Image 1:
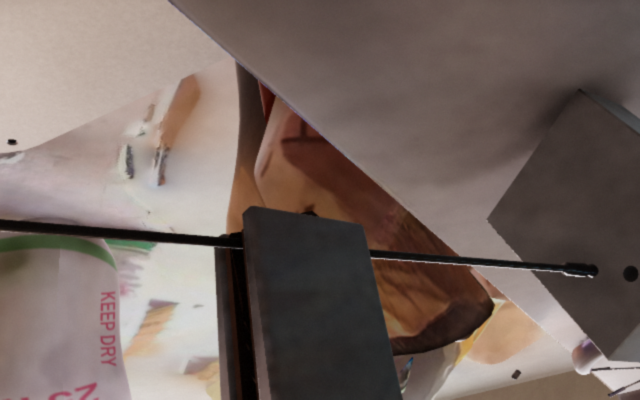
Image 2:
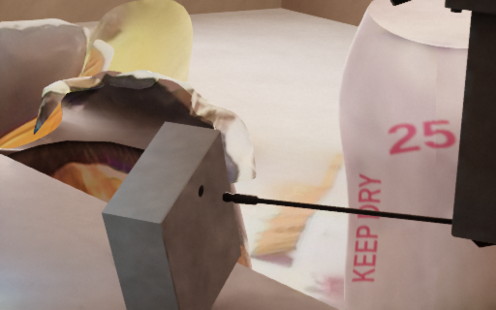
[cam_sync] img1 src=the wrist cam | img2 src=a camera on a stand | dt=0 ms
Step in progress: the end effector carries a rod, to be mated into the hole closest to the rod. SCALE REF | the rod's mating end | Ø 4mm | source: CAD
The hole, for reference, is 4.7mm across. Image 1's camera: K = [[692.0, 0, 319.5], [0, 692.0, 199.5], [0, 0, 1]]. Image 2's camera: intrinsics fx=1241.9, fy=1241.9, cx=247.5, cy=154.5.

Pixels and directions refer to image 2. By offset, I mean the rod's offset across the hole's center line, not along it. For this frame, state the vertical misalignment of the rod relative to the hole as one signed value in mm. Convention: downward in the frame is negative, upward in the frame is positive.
-0.7 mm

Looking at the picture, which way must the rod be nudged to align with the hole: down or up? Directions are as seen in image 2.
Up

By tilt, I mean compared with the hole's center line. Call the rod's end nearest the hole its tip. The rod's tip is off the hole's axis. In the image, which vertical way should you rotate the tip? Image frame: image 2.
Up

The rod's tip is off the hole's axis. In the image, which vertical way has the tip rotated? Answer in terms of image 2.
Down

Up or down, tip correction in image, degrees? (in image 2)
Up 3°

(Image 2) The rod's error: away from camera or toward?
Away from the camera.

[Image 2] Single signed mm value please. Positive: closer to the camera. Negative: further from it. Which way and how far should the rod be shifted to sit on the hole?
7.1
